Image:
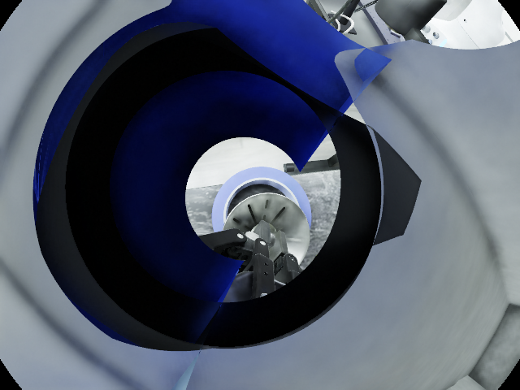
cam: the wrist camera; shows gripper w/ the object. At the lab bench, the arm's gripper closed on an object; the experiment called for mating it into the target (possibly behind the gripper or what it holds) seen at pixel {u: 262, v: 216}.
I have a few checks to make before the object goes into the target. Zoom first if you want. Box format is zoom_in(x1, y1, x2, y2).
zoom_in(170, 160, 340, 330)
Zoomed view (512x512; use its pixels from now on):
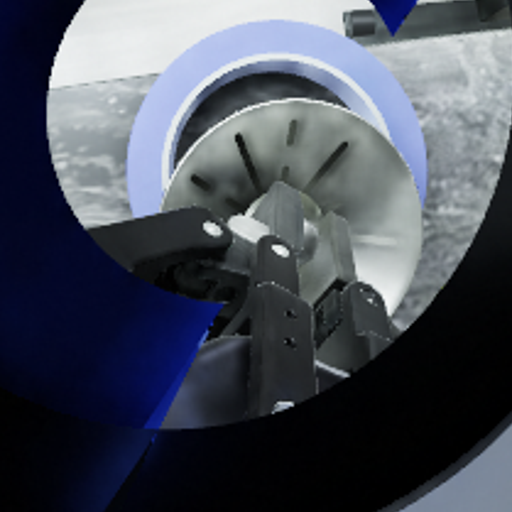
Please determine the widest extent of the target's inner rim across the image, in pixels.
223
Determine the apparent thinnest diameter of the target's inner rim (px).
219
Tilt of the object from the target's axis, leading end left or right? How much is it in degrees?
Can't tell exactly from this view: somewhere between 19° left and 15° right. I'd look again from closer, or from another side.
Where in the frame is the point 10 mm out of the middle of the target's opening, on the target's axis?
(283, 169)
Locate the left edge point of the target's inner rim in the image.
(167, 169)
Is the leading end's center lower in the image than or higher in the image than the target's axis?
lower
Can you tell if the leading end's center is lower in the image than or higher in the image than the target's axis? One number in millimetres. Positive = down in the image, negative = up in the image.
20
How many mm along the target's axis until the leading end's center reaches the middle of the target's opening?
Can't tell exactly from nearly end-on: roughly 0 to 15 mm. A side view would settle it.
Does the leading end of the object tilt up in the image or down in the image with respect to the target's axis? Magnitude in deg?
Hard to tell from this view: somewhere between 34° up and 1° down. A closer look or another angle would help.
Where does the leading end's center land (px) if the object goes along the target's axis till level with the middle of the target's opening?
(279, 228)
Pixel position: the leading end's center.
(282, 230)
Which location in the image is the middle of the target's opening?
(280, 170)
